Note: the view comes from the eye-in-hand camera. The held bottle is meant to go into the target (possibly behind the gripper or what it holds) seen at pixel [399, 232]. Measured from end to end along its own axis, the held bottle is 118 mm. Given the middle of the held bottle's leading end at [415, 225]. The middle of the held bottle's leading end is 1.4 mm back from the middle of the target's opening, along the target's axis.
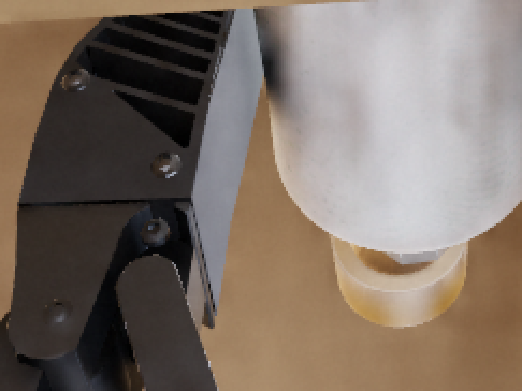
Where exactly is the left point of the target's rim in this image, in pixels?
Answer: [349, 236]
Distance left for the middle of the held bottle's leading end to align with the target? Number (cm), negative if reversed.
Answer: 0.32
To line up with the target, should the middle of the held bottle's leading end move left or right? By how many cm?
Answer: left, 0.32 cm
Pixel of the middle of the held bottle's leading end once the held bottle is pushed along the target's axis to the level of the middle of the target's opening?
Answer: [415, 230]
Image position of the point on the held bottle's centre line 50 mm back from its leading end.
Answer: [405, 34]
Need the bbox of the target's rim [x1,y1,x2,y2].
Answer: [350, 193, 448, 275]
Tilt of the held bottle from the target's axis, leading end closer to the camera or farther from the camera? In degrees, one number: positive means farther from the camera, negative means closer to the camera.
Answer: 0
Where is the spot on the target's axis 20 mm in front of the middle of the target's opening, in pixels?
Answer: [394, 161]
